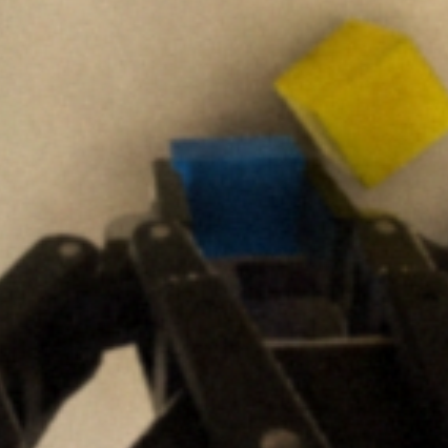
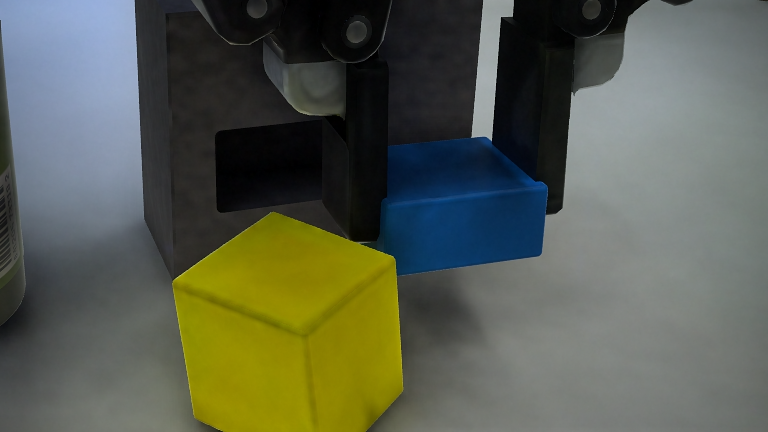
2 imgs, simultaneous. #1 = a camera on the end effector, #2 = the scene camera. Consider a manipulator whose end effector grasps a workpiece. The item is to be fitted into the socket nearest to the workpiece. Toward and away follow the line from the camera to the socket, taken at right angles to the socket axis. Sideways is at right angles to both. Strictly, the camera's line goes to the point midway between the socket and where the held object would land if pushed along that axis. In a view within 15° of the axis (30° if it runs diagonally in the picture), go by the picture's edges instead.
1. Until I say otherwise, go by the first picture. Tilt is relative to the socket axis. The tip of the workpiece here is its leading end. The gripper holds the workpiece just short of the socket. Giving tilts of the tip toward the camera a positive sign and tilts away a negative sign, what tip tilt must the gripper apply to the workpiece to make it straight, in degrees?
+3.8°
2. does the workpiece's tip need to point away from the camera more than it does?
no
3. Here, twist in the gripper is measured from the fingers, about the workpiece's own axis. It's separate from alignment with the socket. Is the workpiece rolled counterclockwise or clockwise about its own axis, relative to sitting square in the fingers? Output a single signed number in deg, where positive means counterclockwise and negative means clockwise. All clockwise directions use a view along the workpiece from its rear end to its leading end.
-1.5
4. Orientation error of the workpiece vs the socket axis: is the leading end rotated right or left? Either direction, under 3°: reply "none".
none
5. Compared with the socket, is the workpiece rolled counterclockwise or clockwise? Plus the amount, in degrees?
Clockwise, 1.3°
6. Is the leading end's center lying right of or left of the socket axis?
Left
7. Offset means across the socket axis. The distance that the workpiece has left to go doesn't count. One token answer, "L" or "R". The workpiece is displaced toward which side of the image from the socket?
L
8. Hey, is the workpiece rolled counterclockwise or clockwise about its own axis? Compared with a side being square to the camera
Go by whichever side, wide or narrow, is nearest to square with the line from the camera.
Counterclockwise
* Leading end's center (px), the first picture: [232, 243]
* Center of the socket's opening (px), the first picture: [305, 277]
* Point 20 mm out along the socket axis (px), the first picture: [307, 213]
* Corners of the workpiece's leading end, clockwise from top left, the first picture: [170, 230], [287, 226], [301, 256], [173, 261]
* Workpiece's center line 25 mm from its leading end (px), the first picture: [234, 162]
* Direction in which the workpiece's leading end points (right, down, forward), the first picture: [0.03, 0.96, 0.28]
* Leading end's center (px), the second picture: [411, 176]
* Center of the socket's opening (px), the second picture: [302, 162]
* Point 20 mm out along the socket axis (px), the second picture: [332, 204]
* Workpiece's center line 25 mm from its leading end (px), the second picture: [459, 223]
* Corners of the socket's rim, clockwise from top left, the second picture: [215, 131], [386, 111], [382, 191], [216, 213]
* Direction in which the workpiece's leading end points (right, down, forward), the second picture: [-0.37, -0.40, 0.84]
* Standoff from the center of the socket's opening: 11.5 mm
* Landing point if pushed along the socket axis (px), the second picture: [392, 153]
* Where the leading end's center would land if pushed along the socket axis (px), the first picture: [232, 279]
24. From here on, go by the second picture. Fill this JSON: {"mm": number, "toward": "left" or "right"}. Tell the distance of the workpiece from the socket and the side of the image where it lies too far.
{"mm": 16.6, "toward": "right"}
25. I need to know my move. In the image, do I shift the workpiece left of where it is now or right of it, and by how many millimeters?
Left of it, 16.6 mm
